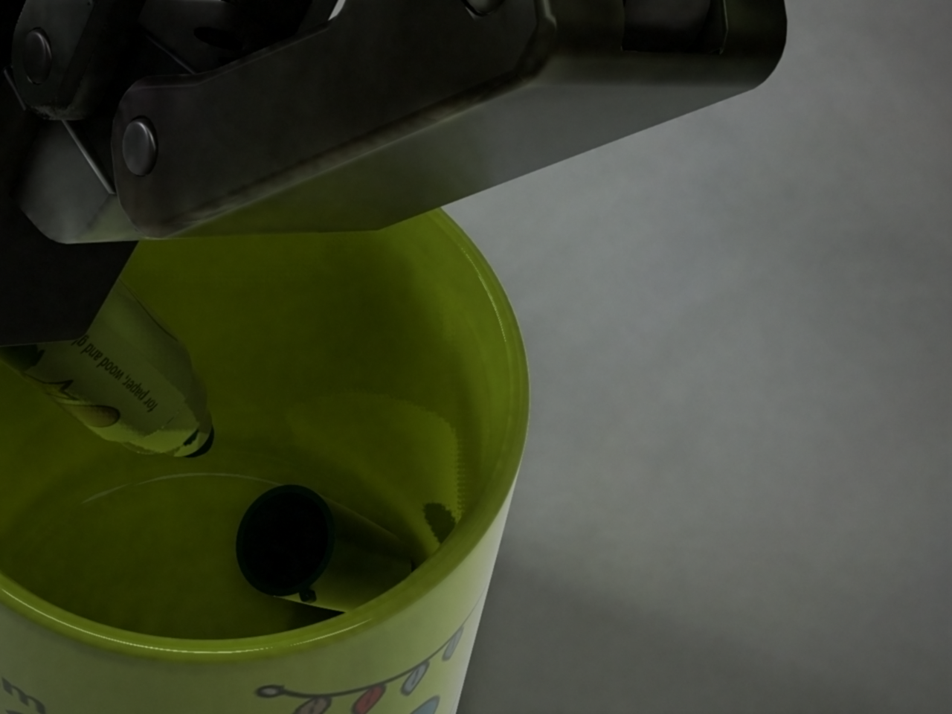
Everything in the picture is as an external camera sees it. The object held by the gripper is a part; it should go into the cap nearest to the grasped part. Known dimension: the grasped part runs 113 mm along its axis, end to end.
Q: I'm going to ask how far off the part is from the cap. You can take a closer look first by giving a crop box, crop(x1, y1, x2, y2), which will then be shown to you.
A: crop(70, 254, 530, 714)
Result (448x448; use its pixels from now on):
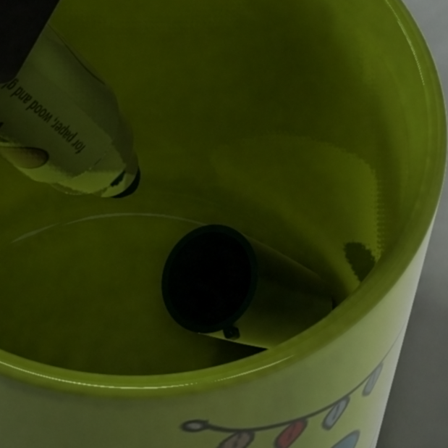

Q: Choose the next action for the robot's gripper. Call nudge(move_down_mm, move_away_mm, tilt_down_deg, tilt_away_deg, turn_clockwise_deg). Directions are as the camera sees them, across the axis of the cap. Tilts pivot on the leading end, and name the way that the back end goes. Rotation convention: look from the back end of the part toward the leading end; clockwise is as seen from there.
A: nudge(8.7, 3.0, 9, 6, 0)

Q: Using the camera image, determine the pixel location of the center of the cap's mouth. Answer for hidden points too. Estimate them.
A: (209, 278)

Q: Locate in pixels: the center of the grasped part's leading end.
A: (128, 184)

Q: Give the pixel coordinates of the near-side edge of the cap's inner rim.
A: (247, 293)

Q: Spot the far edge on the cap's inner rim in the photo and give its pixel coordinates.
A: (172, 263)

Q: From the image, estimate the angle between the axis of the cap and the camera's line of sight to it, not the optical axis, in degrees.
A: 31°

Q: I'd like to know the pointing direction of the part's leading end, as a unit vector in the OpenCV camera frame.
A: [0.26, 0.37, 0.89]

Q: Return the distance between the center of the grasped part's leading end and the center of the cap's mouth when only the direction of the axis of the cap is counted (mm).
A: 36 mm

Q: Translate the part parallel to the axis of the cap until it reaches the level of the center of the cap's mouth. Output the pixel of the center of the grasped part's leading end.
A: (244, 233)
